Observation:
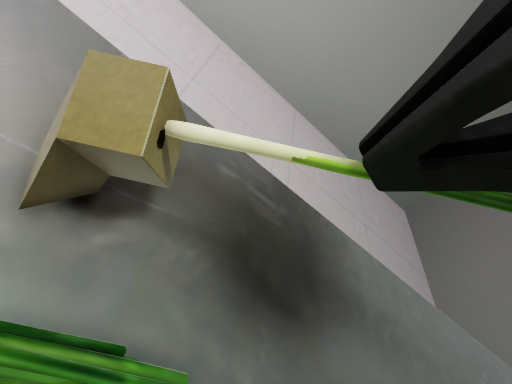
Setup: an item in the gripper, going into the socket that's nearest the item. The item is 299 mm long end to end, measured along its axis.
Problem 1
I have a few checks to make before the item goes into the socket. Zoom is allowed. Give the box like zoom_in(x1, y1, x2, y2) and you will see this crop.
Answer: zoom_in(130, 70, 270, 210)
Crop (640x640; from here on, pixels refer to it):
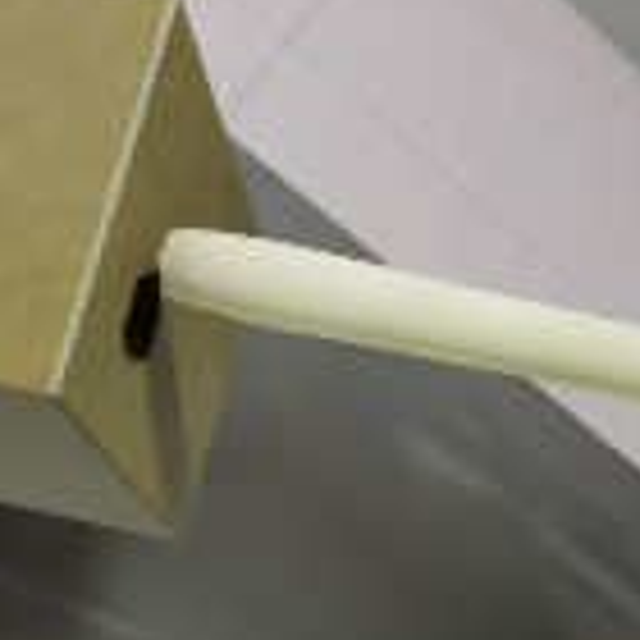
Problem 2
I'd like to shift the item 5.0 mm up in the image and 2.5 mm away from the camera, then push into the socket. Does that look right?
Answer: Not yet. That move goes the wrong way. Shift the item 5.0 mm down in the image and 2.5 mm away from the camera. Then push it straight in.
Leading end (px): (157, 258)
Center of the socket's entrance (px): (142, 321)
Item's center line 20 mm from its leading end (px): (411, 314)
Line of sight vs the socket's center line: 73°
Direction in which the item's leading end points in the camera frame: [-0.98, -0.21, 0.00]
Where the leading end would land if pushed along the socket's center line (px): (145, 255)
